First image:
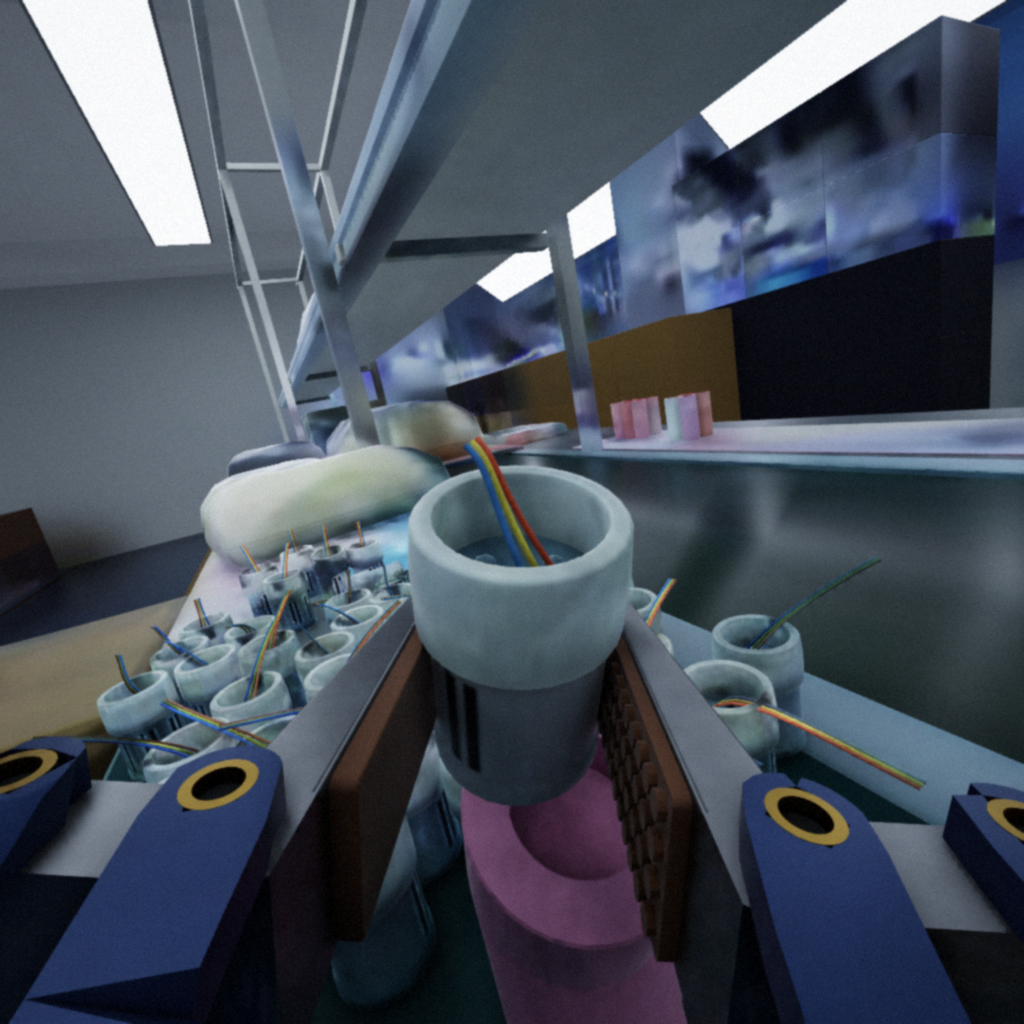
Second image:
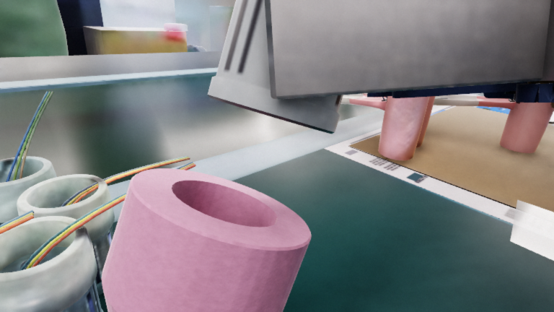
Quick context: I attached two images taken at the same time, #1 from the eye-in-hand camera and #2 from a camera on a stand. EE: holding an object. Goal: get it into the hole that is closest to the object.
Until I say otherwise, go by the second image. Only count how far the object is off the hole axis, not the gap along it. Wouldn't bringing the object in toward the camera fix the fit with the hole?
No

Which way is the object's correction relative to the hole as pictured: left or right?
Left

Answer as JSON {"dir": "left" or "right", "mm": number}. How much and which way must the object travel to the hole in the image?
{"dir": "left", "mm": 4}

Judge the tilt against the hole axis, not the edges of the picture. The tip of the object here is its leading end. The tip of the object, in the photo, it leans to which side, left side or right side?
right

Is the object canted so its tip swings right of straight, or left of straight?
Right

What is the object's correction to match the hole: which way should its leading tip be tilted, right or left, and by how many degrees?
Left, 3 degrees
